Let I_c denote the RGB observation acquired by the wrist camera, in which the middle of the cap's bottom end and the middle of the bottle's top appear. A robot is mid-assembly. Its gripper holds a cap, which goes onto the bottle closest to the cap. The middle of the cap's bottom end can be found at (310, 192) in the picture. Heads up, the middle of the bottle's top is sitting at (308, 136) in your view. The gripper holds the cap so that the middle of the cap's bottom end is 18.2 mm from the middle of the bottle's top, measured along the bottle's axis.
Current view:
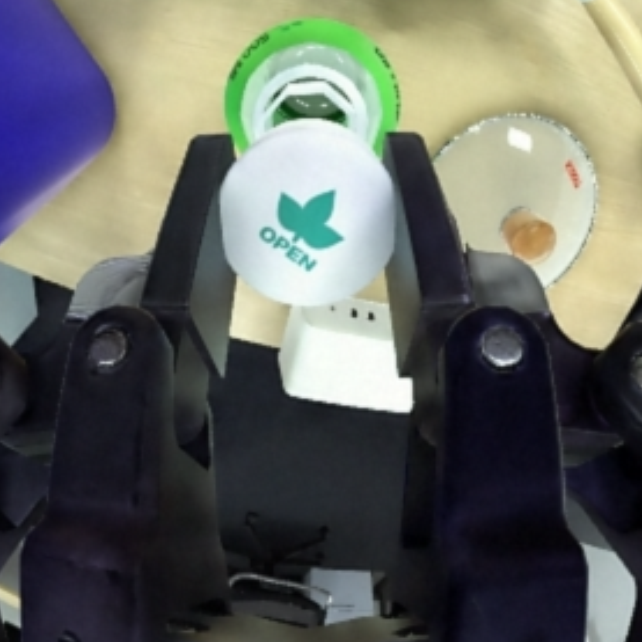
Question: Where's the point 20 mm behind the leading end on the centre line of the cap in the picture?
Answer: (307, 221)
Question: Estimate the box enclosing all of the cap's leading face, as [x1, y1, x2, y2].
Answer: [237, 118, 383, 261]
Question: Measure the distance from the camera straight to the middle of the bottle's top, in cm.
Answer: 10.1 cm
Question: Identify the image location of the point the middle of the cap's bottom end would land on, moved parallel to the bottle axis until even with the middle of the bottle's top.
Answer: (311, 167)
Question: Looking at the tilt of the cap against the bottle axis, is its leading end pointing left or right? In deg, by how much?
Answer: 0°
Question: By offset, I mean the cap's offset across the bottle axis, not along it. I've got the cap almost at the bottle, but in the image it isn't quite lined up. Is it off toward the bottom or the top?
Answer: bottom
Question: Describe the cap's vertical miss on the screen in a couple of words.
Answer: Too far down
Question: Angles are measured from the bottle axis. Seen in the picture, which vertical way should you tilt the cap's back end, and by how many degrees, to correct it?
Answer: Down, 6°
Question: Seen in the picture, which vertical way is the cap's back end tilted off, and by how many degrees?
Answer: Up, 6°
